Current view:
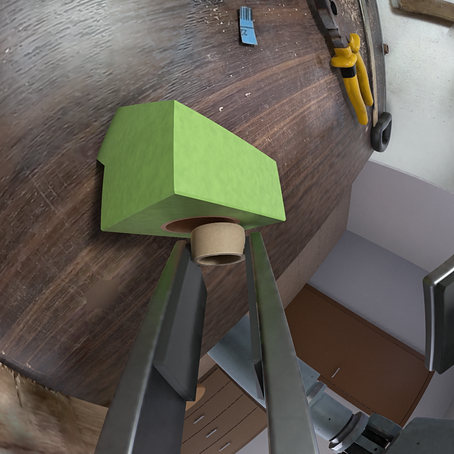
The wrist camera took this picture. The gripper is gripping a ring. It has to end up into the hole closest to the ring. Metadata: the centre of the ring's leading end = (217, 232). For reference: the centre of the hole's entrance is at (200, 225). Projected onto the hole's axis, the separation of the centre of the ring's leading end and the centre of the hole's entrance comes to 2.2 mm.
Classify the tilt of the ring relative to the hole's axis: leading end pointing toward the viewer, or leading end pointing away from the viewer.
away
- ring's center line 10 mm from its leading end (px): (219, 257)
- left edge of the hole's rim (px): (166, 228)
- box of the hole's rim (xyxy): [165, 217, 235, 232]
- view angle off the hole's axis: 78 deg
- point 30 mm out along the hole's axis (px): (207, 307)
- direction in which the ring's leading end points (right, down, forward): [-0.09, -0.93, 0.35]
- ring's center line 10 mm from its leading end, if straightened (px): (219, 258)
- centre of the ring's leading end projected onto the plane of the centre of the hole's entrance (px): (216, 226)
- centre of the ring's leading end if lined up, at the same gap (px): (201, 231)
